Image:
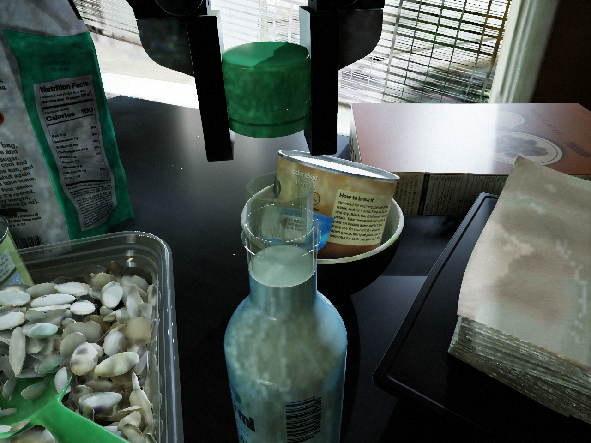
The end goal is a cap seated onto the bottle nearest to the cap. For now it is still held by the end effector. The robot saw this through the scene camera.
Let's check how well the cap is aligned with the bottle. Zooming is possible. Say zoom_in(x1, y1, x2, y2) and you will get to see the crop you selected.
zoom_in(140, 10, 380, 250)
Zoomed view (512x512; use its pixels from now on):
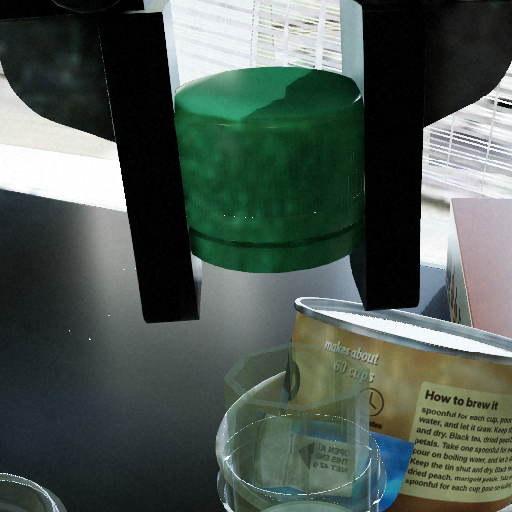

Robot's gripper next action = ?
Swing the cap's back end 5° away from the camera, pivoting on its lower end. Move the cap 2 mm right and 5 mm toward the camera. Then push it straight on.

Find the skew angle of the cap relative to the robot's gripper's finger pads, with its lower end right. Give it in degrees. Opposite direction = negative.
0
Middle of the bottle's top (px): (297, 373)
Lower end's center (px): (275, 232)
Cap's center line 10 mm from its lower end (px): (271, 158)
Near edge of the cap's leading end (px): (277, 273)
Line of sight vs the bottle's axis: 62°
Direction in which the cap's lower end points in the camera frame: [0.02, 0.79, 0.61]

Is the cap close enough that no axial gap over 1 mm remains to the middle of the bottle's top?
No
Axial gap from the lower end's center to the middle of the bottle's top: 19 mm
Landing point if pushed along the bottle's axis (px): (282, 357)
